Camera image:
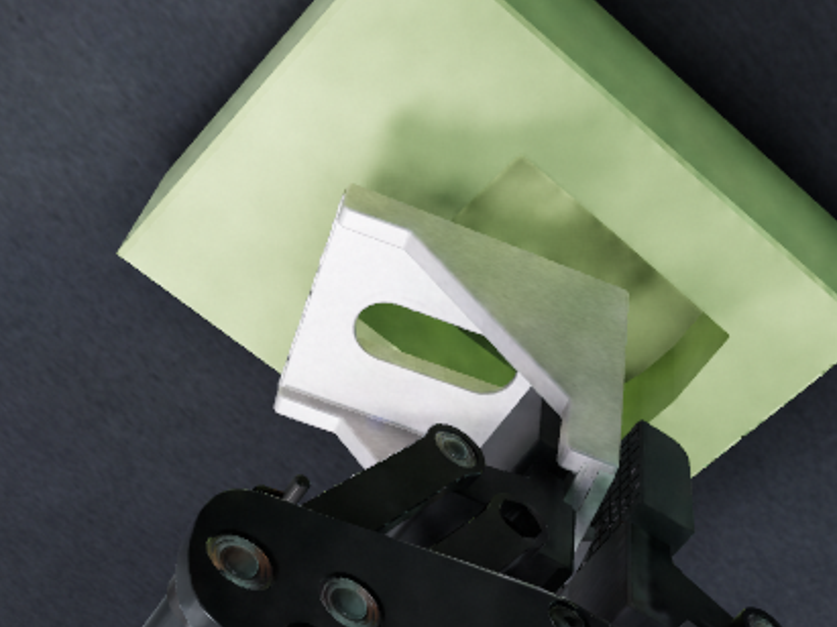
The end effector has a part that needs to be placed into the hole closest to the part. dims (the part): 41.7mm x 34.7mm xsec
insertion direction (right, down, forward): [0.07, -0.56, 0.83]
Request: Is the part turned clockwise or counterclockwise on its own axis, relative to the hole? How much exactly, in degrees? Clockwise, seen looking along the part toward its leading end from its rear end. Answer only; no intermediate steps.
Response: counterclockwise, 21°
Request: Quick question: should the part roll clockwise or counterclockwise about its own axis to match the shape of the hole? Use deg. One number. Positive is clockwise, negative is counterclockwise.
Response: +21
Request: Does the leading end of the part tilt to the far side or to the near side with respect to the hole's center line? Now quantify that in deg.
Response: 0°
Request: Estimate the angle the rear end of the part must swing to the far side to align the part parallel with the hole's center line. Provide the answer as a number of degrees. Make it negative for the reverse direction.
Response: 0
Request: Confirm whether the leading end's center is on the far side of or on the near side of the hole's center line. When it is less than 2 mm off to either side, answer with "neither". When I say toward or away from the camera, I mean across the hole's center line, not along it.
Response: near side
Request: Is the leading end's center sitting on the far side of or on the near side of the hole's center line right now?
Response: near side
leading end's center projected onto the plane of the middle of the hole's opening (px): (465, 292)
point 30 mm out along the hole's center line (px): (530, 454)
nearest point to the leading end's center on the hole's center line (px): (543, 367)
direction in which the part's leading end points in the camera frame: [0.07, -0.56, 0.83]
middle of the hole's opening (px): (548, 329)
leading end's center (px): (456, 329)
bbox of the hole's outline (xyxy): [354, 152, 745, 483]
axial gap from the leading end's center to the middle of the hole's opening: 9.9 mm
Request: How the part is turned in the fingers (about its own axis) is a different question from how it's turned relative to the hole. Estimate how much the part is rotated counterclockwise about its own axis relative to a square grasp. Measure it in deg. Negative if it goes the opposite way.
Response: +14
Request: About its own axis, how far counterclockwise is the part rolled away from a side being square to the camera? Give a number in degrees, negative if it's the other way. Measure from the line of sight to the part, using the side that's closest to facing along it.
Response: -7
